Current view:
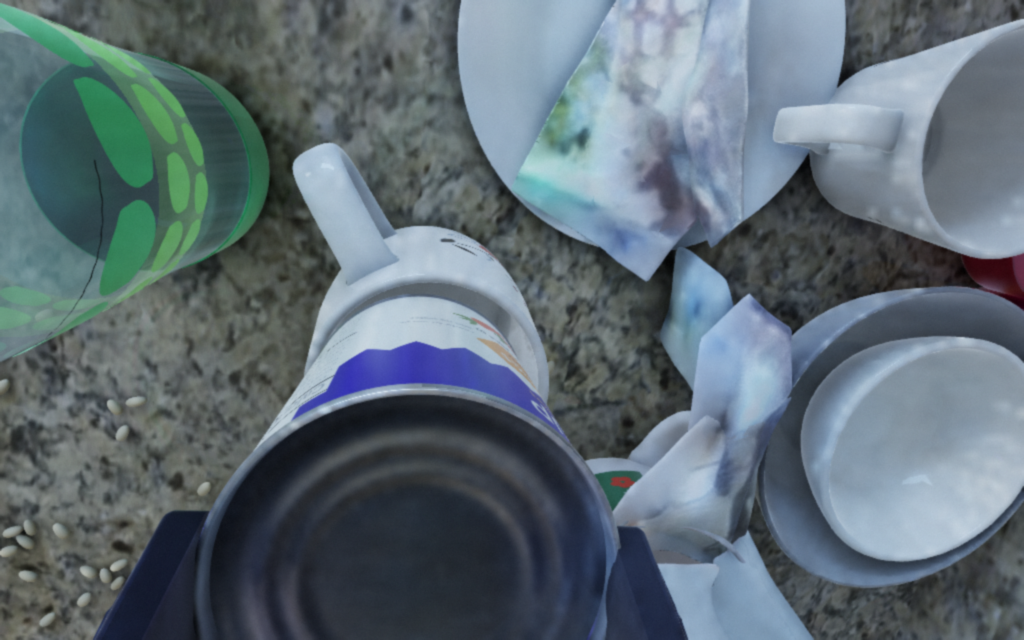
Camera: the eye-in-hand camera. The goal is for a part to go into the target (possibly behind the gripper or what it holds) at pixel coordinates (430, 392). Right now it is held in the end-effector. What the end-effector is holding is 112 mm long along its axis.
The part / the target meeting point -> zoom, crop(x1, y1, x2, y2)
crop(80, 10, 710, 640)
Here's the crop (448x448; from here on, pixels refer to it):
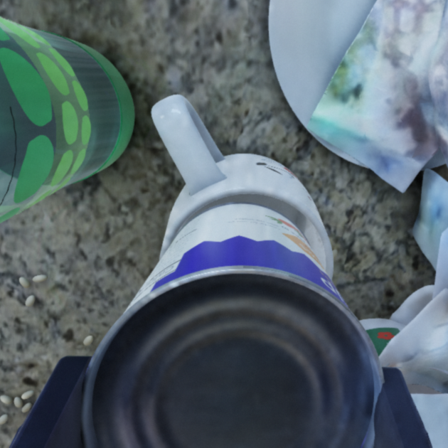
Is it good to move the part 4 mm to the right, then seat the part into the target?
Not yet. Tilt the part's back end 6 degrees further from the camera, pivoting on its leading end. Then make that move, and slide it straight in.
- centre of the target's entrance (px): (248, 271)
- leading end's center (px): (241, 276)
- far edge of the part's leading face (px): (245, 346)
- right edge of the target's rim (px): (328, 266)
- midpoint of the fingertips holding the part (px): (238, 369)
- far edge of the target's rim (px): (252, 342)
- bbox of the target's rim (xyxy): [165, 193, 327, 341]
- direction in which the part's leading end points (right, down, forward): [-0.14, -0.18, 0.97]
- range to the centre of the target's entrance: 22.7 cm
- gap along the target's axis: 6 mm
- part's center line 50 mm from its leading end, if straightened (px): (242, 328)
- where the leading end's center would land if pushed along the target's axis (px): (241, 271)
